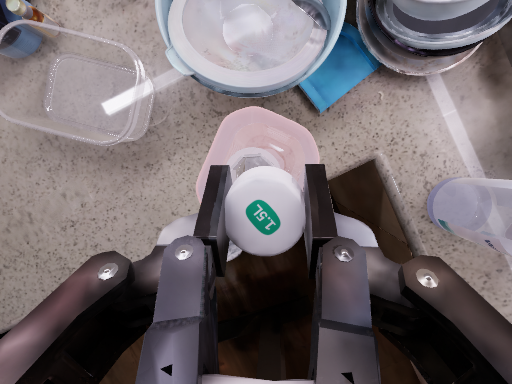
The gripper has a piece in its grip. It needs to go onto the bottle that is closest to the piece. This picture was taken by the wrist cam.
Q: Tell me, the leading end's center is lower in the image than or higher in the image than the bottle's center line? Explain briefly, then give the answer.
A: Leading end at (266, 203), bottle at (252, 177)
Gap along the axis ≈ 28.5 mm
Pushed straight on, it lands at (266, 195)
Its miss has a component of 18.4 px down in the image
Scale that way ≈ 1.96 px/mm
Offset = 18.4 / 1.96 = 9.4 mm
So: Lower
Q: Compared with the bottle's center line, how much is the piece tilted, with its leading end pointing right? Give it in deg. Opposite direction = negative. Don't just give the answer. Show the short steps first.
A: Leading end at (266, 203)
20 mm back along its center line: (263, 217)
If it were straight, that would be at (265, 210)
The difference has a component of 1.5 px left
At about 2.86 px/mm, that's 1.5 / 2.86 = 0.5 mm
Its rear end leans asin(0.5 / 20) = 1° that way, so its leading end points right
So: 1
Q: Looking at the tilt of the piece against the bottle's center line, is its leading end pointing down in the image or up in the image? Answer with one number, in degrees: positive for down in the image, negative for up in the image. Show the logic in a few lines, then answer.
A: Leading end at (266, 203)
20 mm back along its center line: (263, 217)
If it were straight, that would be at (265, 210)
The difference has a component of 6.6 px down in the image
At about 2.83 px/mm, that's 6.6 / 2.83 = 2.3 mm
Its rear end leans asin(2.3 / 20) = 7° that way, so its leading end points up in the image
So: -7
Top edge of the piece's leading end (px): (266, 165)
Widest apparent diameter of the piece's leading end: 76 px
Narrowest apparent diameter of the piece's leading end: 72 px
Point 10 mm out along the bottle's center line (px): (251, 178)
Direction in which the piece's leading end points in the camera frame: [0.07, -0.21, 0.97]
